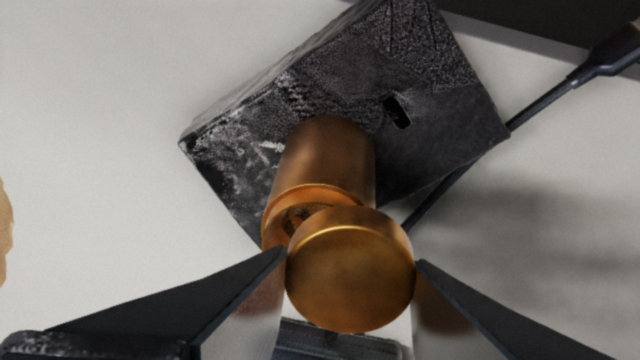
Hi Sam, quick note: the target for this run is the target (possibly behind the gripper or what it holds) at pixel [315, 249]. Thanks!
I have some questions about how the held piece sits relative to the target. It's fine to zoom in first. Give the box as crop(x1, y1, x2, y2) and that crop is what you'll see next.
crop(220, 30, 540, 350)
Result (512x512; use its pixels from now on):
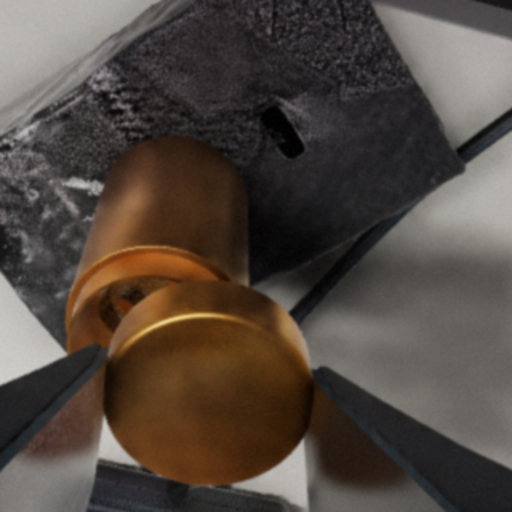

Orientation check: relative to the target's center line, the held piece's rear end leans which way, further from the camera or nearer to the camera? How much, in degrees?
Nearer, 3°

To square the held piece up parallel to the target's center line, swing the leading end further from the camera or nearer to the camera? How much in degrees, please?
Nearer, 3°

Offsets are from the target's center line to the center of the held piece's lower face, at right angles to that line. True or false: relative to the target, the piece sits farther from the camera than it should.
False
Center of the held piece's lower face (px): [208, 368]
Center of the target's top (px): [152, 350]
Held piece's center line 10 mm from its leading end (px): [207, 403]
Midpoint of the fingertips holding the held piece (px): [207, 370]
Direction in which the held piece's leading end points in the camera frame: [0.06, -0.43, 0.90]
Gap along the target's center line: 7.1 mm
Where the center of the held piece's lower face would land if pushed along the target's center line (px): [209, 344]
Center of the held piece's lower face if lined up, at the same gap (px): [149, 375]
